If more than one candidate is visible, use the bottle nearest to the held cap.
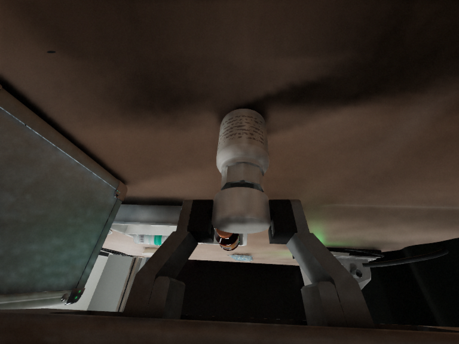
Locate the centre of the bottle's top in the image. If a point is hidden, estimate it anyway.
(242, 190)
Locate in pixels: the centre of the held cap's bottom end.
(240, 200)
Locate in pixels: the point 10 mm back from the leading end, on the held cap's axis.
(240, 218)
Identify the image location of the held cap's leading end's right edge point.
(268, 200)
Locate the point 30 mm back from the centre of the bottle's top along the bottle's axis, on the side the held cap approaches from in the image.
(241, 248)
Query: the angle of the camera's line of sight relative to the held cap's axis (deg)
65°
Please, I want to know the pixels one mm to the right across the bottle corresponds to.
1.8
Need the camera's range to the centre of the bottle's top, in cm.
9.3 cm
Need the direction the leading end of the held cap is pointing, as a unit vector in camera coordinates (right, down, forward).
[0.05, -0.82, 0.57]
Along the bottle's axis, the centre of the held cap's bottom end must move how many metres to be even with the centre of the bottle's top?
0.0056 m
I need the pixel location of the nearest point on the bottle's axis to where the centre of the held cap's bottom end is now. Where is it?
(241, 200)
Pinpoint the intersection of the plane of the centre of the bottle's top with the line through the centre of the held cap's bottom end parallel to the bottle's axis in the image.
(241, 190)
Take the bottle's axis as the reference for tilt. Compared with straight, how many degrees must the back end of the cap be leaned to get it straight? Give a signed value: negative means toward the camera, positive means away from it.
+2°
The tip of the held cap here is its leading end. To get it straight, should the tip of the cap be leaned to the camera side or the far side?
Lean it 2° to the camera side.
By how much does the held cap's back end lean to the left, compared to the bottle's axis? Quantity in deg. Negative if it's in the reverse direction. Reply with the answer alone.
-1
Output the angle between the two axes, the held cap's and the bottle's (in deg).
2°
